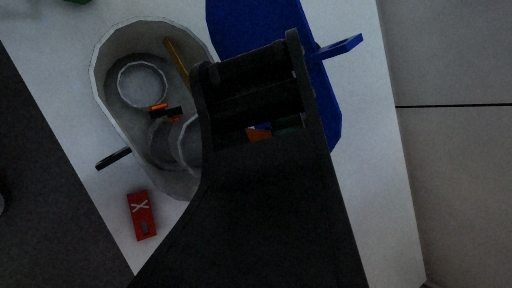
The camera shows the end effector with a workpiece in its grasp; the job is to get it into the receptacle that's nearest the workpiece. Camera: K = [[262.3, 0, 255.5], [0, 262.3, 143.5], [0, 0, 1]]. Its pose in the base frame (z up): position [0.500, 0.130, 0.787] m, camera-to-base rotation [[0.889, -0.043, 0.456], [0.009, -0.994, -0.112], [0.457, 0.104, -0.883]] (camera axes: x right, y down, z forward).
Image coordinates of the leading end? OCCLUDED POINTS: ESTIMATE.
[199, 140]

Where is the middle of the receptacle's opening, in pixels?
[179, 144]

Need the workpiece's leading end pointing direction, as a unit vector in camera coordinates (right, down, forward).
[-0.45, -0.09, 0.89]

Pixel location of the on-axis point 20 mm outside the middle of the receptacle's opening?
[183, 146]

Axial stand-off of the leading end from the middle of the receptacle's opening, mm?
Can't tell exactly when looking along the axis: about 52 to 81 mm. A look from the side would settle it.

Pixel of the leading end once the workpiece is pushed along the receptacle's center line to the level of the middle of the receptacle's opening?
[180, 133]

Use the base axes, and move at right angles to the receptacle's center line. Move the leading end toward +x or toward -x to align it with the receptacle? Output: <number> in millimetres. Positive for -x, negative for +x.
+1.3

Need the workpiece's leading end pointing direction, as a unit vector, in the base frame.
[0.01, -0.01, -1.00]

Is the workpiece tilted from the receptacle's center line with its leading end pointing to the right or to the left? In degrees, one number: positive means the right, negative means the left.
0

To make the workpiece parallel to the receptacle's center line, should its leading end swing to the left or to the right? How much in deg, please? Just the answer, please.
0 deg

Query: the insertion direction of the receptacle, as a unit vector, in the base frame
[0.00, 0.00, -1.00]

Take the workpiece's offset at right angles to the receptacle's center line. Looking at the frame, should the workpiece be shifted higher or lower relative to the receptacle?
Lower

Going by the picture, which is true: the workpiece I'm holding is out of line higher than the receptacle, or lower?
higher
